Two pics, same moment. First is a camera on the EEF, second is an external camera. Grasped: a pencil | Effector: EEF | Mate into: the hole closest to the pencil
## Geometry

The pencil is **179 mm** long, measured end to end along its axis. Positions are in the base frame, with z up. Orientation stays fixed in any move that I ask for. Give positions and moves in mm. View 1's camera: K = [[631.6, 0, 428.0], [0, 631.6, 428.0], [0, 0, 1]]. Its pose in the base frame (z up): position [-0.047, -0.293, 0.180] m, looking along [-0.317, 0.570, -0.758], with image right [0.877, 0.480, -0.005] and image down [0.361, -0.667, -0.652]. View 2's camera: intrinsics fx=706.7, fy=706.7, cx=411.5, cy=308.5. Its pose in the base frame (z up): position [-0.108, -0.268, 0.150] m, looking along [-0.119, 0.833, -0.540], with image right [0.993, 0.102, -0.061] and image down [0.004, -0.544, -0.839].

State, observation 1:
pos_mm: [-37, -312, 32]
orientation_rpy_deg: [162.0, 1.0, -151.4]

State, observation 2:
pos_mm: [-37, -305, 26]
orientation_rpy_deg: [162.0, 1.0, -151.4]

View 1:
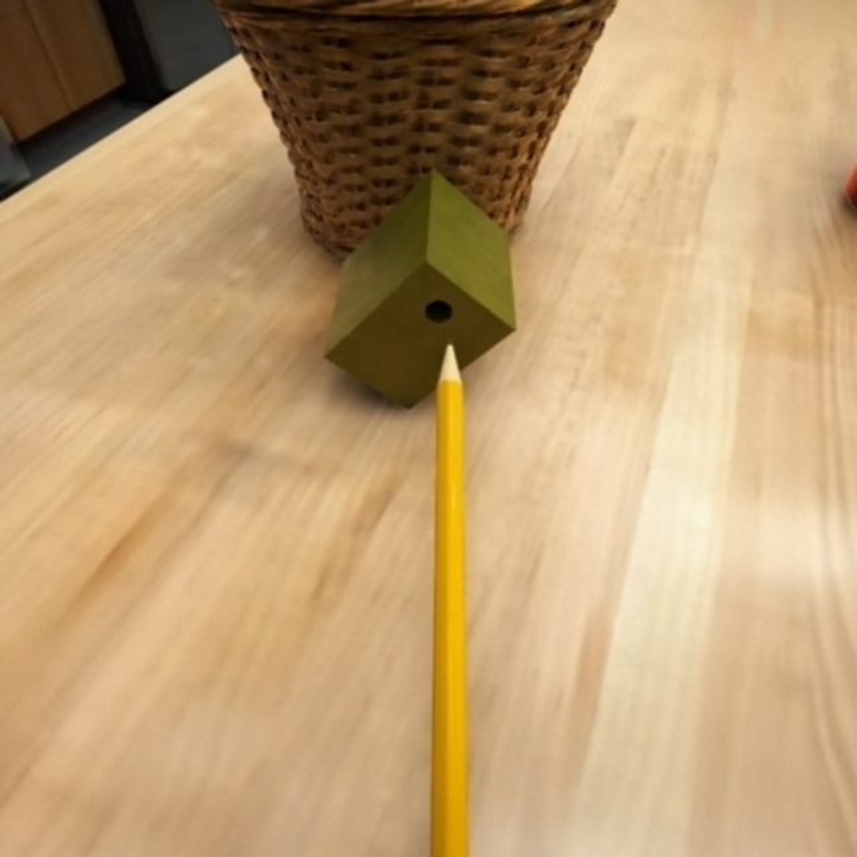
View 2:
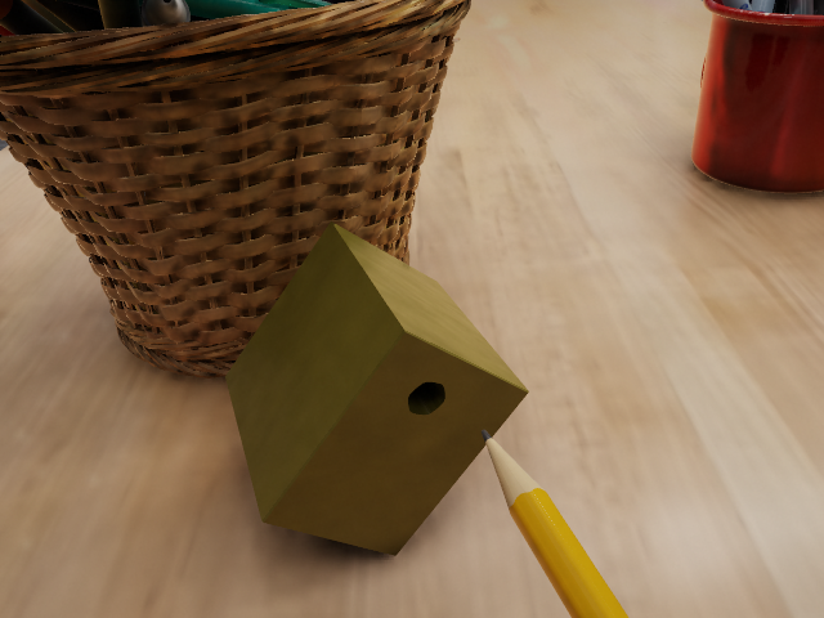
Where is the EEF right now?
[-37, -305, 26]

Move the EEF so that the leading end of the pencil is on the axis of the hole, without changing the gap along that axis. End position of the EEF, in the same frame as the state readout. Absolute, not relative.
[-40, -307, 19]

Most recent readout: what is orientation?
[162.0, 1.0, -151.4]

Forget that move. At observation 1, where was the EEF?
[-37, -312, 32]
